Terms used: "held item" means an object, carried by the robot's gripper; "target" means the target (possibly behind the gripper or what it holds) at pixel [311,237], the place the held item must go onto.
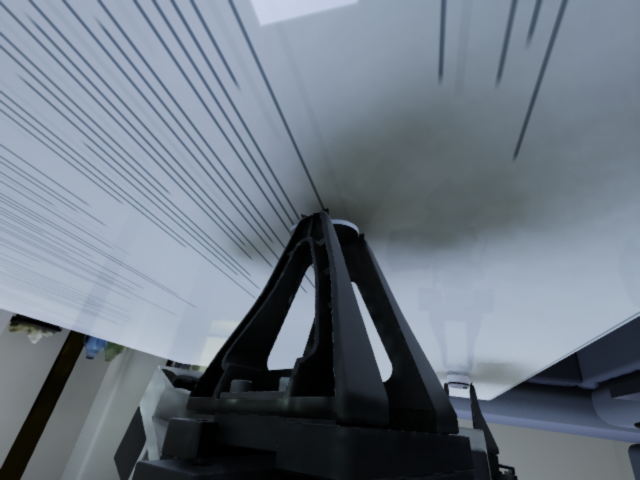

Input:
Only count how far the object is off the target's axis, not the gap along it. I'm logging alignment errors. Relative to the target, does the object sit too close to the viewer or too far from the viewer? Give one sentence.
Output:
It sits too close to the viewer.
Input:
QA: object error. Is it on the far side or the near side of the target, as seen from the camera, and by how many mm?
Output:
Near side, 11.6 mm
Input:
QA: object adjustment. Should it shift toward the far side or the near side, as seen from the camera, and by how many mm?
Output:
Far side, 11.6 mm
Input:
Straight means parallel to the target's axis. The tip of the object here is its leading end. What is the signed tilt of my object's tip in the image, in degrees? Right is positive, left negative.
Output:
-6°
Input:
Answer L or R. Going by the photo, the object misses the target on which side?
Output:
R
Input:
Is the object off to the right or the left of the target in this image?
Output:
The right
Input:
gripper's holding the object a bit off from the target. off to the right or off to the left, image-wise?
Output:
to the right
